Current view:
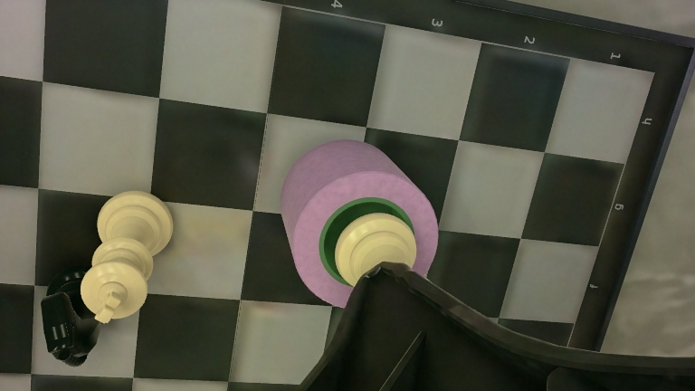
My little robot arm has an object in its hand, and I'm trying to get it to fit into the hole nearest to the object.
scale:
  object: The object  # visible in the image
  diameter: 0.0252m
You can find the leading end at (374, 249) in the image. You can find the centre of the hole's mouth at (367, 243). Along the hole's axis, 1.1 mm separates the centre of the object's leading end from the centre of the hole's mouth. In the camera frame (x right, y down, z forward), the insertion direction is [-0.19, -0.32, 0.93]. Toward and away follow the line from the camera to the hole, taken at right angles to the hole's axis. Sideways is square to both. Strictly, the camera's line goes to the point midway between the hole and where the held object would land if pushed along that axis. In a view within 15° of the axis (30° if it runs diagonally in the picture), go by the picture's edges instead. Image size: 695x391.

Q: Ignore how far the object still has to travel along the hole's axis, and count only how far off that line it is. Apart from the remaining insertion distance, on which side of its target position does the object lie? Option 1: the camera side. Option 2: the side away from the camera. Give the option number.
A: 2
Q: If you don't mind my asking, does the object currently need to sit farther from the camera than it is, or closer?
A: closer
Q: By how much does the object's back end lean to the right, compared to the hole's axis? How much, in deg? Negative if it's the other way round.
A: 0
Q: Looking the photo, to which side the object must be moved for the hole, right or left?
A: Left
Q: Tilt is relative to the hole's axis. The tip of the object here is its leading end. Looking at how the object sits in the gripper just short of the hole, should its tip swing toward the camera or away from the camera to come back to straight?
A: Its tip should swing 3° away from the camera.
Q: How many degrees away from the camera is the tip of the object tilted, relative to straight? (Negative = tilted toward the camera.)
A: -3°
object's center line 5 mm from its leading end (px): (378, 256)
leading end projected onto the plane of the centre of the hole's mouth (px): (373, 247)
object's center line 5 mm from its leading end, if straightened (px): (377, 256)
